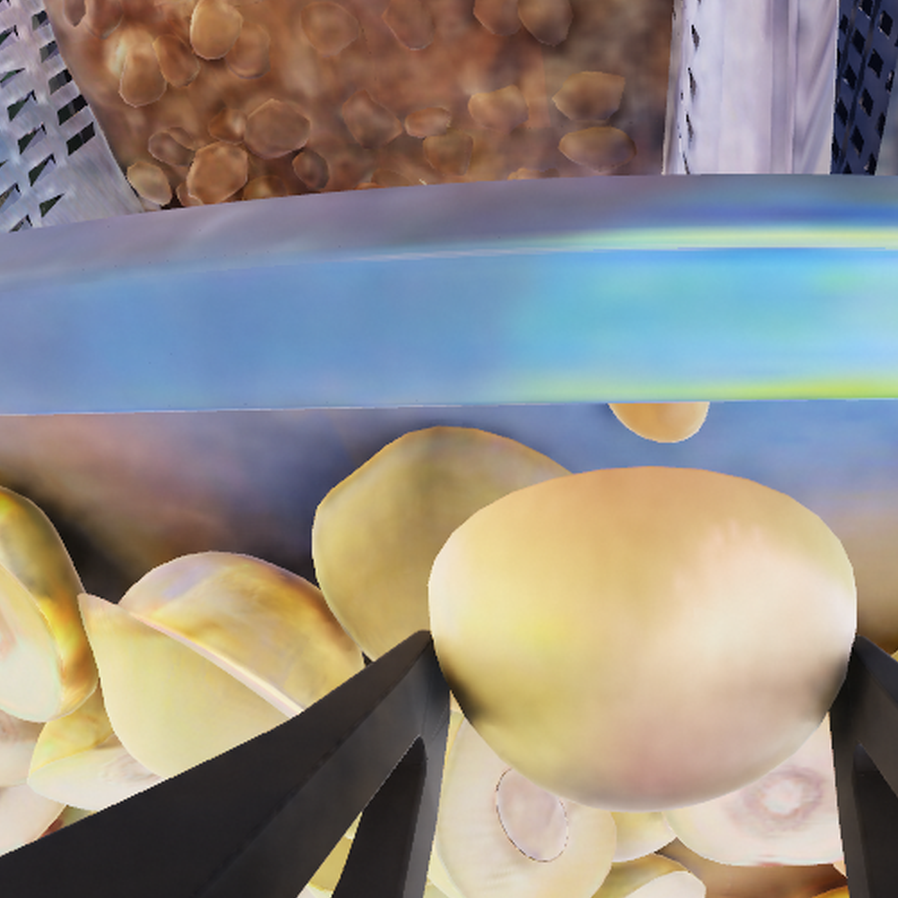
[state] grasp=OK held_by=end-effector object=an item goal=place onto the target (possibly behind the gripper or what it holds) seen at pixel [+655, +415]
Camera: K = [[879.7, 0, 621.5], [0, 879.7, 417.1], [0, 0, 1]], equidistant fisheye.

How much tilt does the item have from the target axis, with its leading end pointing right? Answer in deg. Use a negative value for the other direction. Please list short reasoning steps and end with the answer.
Leading end at (644, 611)
20 mm back along its center line: (644, 749)
If it were straight, that would be at (644, 743)
The difference has a component of 0.1 px left
At about 8.58 px/mm, that's 0.1 / 8.58 = 0.0 mm
Its back end leans asin(0.0 / 20) = 0° that way
Answer: 0

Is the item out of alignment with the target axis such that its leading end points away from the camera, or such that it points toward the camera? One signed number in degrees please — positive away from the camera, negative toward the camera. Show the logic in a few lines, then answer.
If it were straight, the item would be seen about 51° from end-on
It's seen about 56° from end-on
Its back end leans 56 - 51 = 5° away from the camera, so its leading end points toward the camera
Answer: -5

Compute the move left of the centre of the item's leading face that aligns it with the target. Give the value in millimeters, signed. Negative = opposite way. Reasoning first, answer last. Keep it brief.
Leading end at (644, 611), target at (655, 415)
Gap along the axis ≈ 46.4 mm
Pushed straight on, it lands at (644, 397)
Its miss has a component of 11.0 px left
Scale that way ≈ 5.84 px/mm
Offset = 11.0 / 5.84 = 1.9 mm
Answer: -1.9

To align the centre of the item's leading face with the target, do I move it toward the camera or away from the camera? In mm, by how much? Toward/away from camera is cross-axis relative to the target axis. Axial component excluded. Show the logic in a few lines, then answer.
Leading end at (644, 611), target at (655, 415)
Gap along the axis ≈ 46.4 mm
Pushed straight on, it lands at (644, 397)
Its miss has a component of 18.0 px toward the camera
Scale that way ≈ 4.63 px/mm
Offset = 18.0 / 4.63 = 3.9 mm
Answer: Away, 3.9 mm
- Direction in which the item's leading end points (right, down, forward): [0.02, -0.68, 0.73]
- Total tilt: 5 degrees
